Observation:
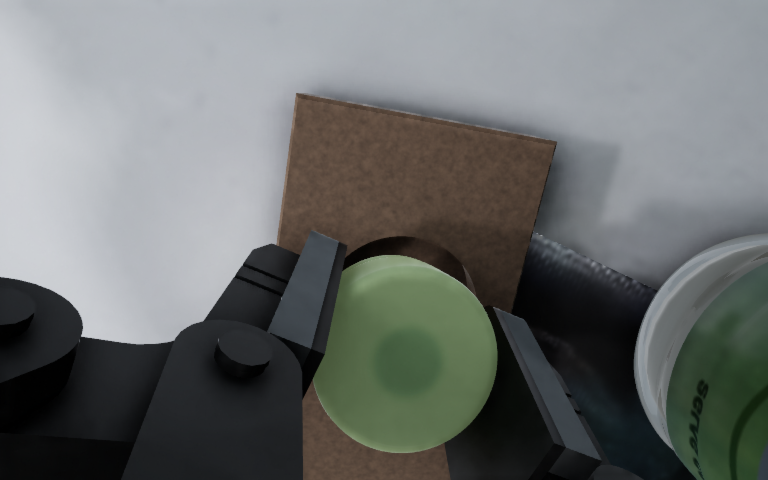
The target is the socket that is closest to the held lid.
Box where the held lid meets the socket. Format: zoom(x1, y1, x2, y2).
zoom(240, 150, 570, 480)
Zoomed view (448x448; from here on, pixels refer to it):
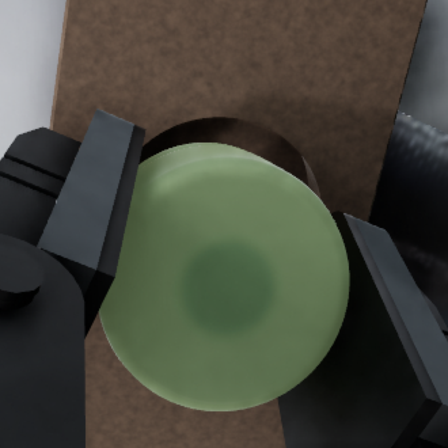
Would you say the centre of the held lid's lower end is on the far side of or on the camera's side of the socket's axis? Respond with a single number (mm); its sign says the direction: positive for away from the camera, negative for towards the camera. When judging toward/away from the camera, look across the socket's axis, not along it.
-4.4
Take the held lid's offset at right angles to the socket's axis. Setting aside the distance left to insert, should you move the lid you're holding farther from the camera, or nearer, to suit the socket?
Farther
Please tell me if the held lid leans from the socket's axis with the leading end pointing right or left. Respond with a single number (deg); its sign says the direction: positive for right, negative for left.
-7
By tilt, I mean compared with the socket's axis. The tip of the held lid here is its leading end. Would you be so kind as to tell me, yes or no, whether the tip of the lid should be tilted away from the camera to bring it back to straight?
No
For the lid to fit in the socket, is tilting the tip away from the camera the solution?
No
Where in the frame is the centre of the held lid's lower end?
(203, 250)
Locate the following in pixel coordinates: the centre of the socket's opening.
(216, 219)
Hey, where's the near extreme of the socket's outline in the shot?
(200, 118)
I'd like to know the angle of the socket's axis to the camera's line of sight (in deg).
24 degrees
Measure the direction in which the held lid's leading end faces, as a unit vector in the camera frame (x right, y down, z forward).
[-0.14, -0.05, 0.99]
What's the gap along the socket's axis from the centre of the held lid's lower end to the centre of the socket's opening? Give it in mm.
19.0 mm
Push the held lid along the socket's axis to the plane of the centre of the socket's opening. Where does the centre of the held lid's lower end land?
(196, 196)
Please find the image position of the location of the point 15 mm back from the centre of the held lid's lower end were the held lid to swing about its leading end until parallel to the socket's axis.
(211, 310)
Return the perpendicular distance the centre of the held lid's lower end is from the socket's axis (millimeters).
5.1 mm
